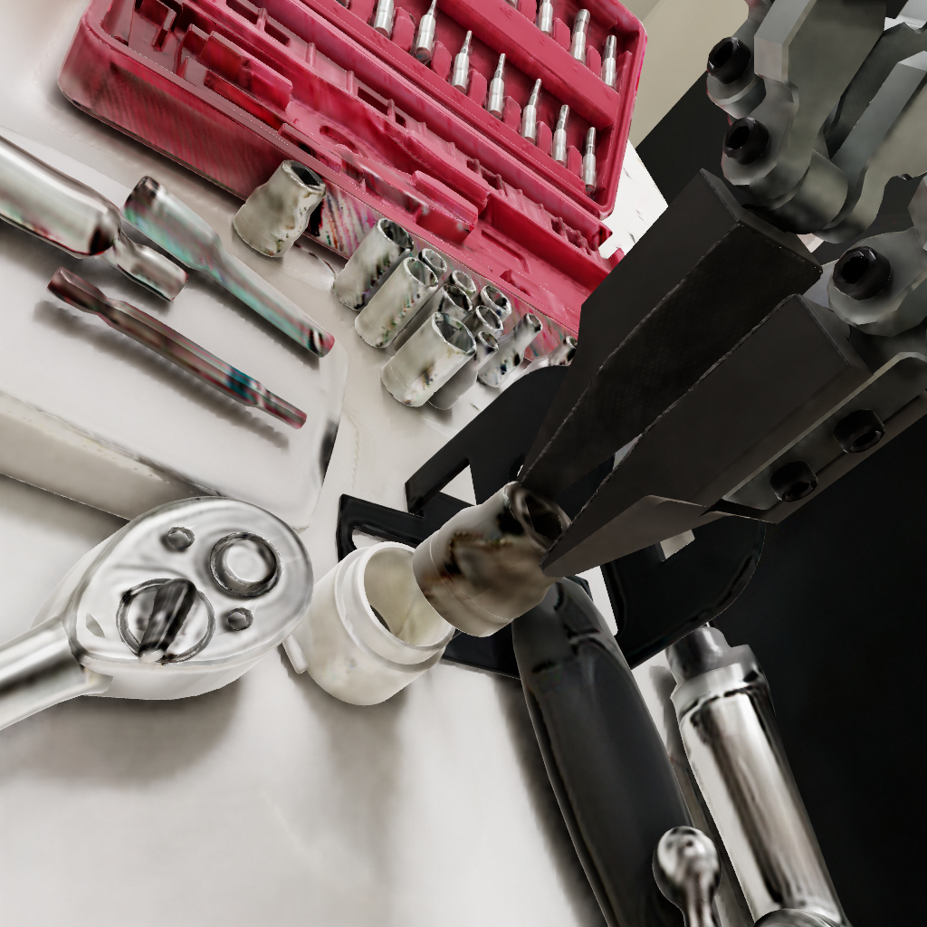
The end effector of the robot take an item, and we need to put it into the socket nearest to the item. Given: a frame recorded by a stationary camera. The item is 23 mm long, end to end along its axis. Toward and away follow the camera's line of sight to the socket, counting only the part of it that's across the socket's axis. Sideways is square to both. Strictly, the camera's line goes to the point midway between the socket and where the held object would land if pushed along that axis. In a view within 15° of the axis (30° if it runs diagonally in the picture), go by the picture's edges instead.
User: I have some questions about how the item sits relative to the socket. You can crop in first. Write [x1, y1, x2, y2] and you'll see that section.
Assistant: [330, 500, 610, 780]
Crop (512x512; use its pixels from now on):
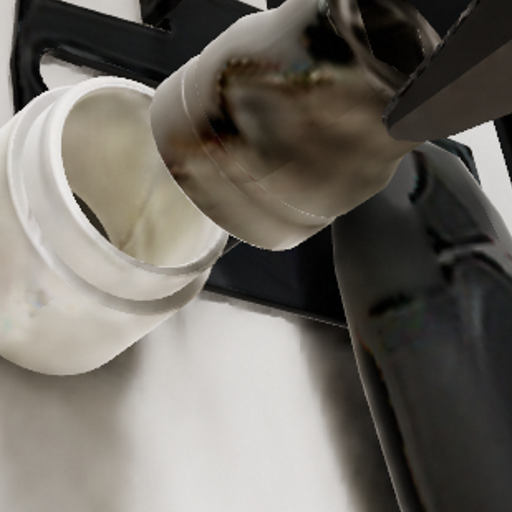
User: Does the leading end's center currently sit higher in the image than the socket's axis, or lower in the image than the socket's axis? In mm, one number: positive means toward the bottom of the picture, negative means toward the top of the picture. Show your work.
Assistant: Leading end at x=228, y=164, socket at x=145, y=174
Gap along the axis ≈ 10.6 mm
Pushed straight in, it lands at x=165, y=217
Its miss has a component of 45.5 px toward the bottom of the picture
Scale that way ≈ 9.75 px/mm
Offset = 45.5 / 9.75 = 4.7 mm
Final answer: 4.7
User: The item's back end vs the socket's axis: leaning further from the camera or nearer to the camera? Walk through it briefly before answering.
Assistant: If it were straight, the item would be seen about 52° from end-on
It's seen about 54° from end-on
Its back end leans 54 - 52 = 2° further from the camera, so its leading end points nearer to the camera
Final answer: Further
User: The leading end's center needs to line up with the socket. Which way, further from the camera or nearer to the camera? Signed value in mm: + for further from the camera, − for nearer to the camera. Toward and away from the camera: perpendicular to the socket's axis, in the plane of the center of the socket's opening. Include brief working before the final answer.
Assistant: Leading end at x=228, y=164, socket at x=145, y=174
Gap along the axis ≈ 10.6 mm
Pushed straight in, it lands at x=165, y=217
Its miss has a component of 12.1 px nearer to the camera
Scale that way ≈ 6.44 px/mm
Offset = 12.1 / 6.44 = 1.9 mm
Final answer: 1.9
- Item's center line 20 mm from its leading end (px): x=365, y=54
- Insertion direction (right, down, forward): [-0.61, 0.59, 0.53]
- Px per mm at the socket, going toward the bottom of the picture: 9.7
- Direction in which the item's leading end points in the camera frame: [-0.64, 0.59, 0.50]
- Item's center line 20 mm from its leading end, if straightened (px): x=361, y=54
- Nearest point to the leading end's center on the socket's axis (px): x=207, y=121
